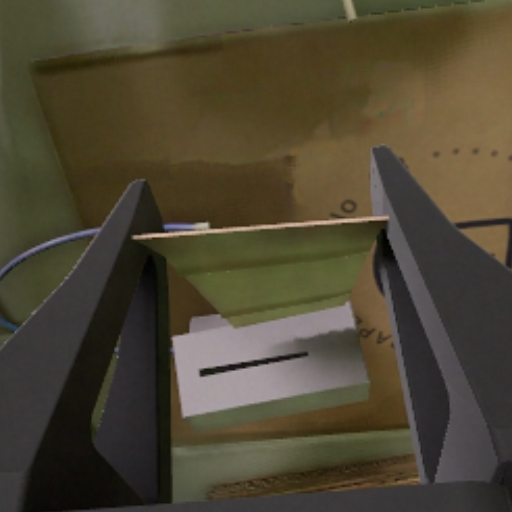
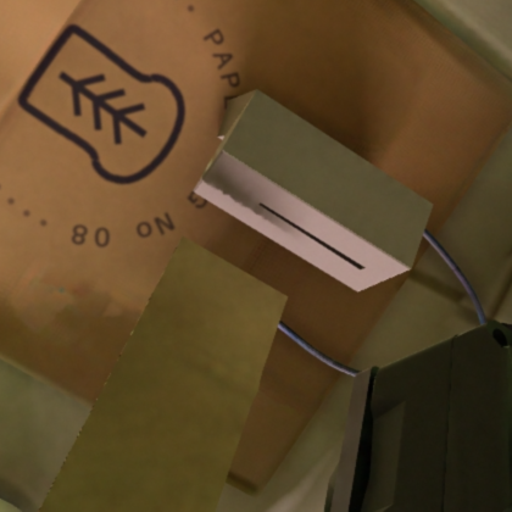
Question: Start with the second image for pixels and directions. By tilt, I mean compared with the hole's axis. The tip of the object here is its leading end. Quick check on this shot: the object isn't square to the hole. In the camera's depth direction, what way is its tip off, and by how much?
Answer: Away from the camera, 15°

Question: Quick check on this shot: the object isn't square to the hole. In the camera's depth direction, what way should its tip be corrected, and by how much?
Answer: Toward the camera, 15°

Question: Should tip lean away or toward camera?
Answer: toward

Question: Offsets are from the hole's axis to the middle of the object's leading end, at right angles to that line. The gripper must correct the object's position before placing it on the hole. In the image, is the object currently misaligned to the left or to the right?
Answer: To the left

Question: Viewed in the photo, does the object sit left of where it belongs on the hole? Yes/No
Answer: Yes

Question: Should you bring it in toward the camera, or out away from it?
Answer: In toward the camera

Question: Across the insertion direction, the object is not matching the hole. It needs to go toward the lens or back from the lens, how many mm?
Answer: Toward the lens, 4.0 mm.

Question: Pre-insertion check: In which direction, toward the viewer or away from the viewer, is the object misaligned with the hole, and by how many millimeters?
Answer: Away from the viewer, 4.0 mm

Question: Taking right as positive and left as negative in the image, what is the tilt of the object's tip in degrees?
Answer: -4°
